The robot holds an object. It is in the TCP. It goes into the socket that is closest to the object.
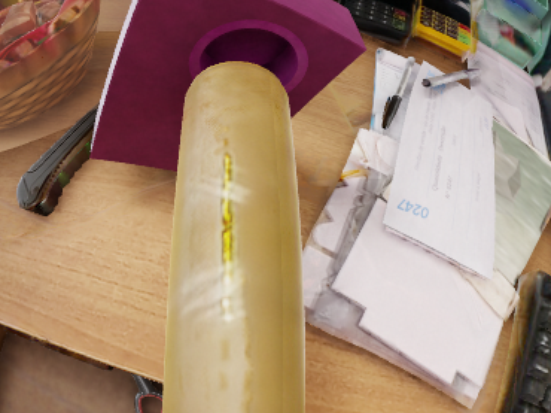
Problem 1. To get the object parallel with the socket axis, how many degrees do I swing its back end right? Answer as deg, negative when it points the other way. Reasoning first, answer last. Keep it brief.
Leading end at (236, 97)
50 mm back along its center line: (236, 192)
If it were straight, that would be at (244, 196)
The difference has a component of 7.0 px left
At about 2.8 px/mm, that's 7.0 / 2.8 = 2.5 mm
Its back end leans asin(2.5 / 50) = 3° that way, so its leading end points right
Final answer: 3
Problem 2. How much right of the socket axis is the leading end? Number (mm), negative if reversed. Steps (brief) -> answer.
Leading end at (236, 97), socket at (248, 65)
Gap along the axis ≈ 21.7 mm
Pushed straight in, it lands at (233, 65)
Its miss has a component of 14.9 px left
Scale that way ≈ 2.2 px/mm
Offset = 14.9 / 2.2 = 6.8 mm
Final answer: -6.8
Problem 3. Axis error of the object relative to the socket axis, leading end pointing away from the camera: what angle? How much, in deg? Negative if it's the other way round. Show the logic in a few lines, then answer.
If it were straight, the object would be seen about 46° from end-on
It's seen about 43° from end-on
Its back end leans 46 - 43 = 3° towards the camera, so its leading end points away from the camera
Final answer: 3
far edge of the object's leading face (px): (240, 127)
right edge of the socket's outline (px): (298, 63)
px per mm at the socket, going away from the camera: 1.5
